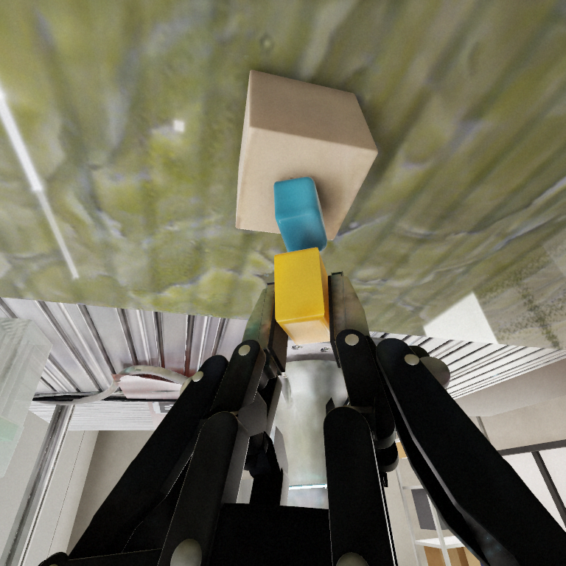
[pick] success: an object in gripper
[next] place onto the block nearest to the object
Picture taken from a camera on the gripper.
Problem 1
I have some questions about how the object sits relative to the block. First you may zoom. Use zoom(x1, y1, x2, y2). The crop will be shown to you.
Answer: zoom(230, 180, 420, 370)
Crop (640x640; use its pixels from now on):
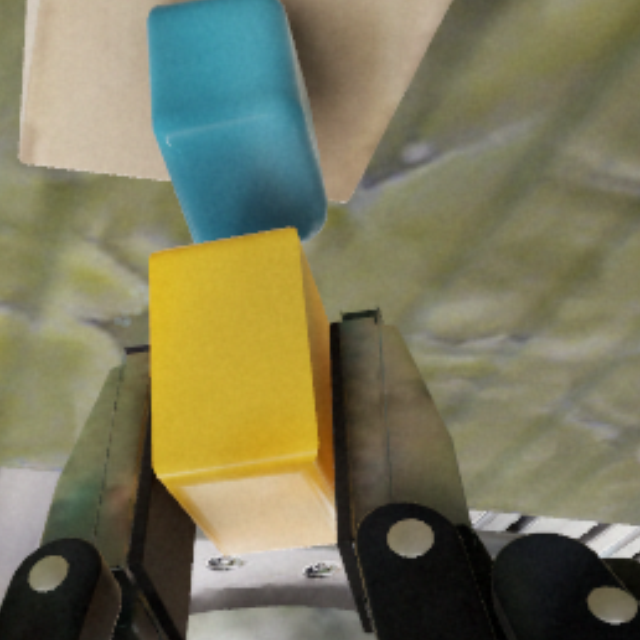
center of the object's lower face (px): [247, 297]
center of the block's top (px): [249, 200]
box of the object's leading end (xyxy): [143, 218, 336, 359]
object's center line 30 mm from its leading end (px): [262, 506]
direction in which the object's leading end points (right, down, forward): [-0.03, -0.89, 0.46]
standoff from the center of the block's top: 13.1 mm
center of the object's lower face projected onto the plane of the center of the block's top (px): [239, 226]

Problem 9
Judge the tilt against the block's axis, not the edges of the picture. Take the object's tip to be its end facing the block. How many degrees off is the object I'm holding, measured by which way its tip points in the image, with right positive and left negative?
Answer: 2.3°

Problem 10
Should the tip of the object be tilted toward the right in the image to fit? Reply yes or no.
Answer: no

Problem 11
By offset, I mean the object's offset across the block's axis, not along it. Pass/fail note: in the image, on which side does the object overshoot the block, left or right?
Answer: Left

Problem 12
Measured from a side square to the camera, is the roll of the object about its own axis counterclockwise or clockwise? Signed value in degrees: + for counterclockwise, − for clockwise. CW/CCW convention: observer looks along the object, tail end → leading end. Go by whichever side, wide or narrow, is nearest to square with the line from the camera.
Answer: +11.2

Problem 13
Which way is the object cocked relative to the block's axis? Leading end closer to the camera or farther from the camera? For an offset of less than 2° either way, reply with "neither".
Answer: closer

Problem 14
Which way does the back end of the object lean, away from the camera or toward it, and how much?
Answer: Away from the camera, 7.2 degrees.

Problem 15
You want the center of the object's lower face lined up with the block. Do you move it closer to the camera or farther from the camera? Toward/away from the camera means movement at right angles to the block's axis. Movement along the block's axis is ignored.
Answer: closer

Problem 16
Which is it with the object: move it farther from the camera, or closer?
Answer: Move it closer to the camera, 5.0 mm.
